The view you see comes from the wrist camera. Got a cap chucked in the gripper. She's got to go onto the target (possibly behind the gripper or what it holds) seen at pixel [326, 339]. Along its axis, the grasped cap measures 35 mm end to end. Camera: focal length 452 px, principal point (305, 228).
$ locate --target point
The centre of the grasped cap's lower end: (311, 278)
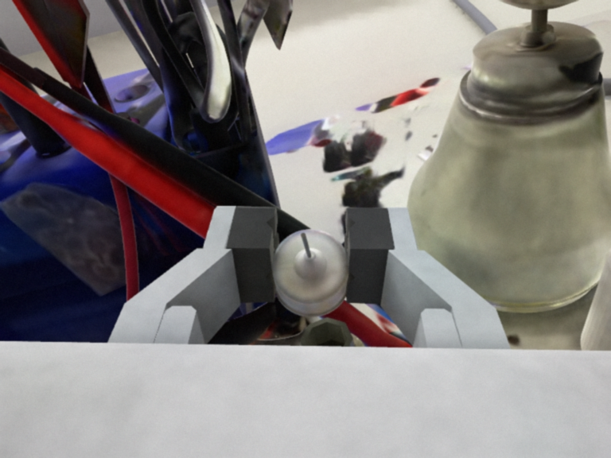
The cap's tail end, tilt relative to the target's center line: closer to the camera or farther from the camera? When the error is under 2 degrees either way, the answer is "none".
Closer
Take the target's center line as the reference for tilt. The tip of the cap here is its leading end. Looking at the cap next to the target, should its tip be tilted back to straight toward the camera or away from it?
Its tip should be tilted back toward the camera.
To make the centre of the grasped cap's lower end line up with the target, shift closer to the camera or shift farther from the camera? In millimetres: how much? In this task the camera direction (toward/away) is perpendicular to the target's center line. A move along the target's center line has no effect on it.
9.0 mm closer
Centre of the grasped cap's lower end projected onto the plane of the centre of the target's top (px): (320, 311)
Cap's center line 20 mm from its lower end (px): (309, 254)
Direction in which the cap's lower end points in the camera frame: [0.03, 0.35, 0.94]
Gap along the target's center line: 14.0 mm
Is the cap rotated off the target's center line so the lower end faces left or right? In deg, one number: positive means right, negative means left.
-2
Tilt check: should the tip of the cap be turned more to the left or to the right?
right
